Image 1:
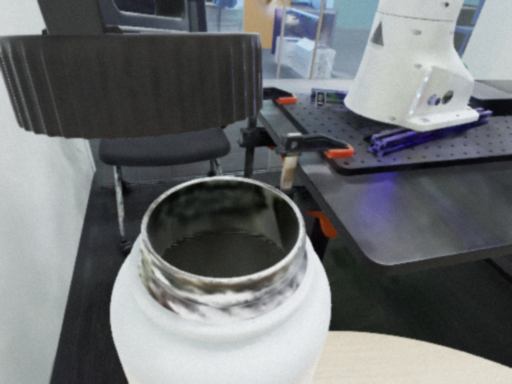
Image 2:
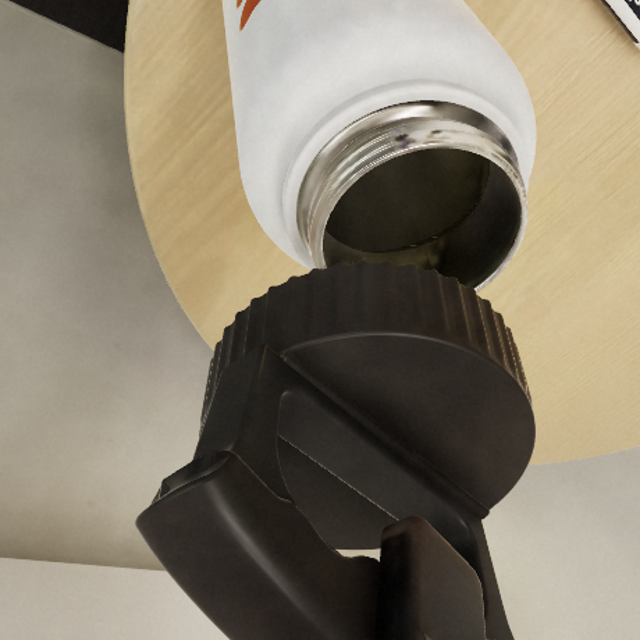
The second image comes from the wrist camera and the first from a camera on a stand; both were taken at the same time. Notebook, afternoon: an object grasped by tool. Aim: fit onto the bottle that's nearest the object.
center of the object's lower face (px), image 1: (151, 108)
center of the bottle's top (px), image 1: (225, 217)
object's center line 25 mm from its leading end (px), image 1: (137, 16)
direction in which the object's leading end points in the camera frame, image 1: [0.01, 0.90, 0.44]
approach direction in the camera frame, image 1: [-0.06, 0.82, 0.57]
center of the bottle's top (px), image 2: (424, 238)
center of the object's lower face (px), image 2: (366, 381)
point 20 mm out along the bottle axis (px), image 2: (446, 289)
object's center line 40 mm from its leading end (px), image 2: (374, 547)
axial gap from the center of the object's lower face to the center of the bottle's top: 36 mm
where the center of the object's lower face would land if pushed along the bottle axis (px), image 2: (339, 276)
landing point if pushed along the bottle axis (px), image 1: (163, 202)
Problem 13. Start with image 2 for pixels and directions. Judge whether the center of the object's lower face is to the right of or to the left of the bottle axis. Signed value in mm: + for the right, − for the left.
-24
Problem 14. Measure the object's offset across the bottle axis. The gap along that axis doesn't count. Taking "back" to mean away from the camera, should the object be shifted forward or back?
forward
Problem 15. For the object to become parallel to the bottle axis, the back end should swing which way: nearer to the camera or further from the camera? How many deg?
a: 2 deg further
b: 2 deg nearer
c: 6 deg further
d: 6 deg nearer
c
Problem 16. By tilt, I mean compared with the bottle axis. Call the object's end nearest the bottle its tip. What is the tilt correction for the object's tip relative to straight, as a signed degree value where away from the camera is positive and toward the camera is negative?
-6°
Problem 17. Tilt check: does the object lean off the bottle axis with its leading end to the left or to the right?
right
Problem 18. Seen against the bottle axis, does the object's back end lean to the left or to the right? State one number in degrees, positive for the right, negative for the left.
-8
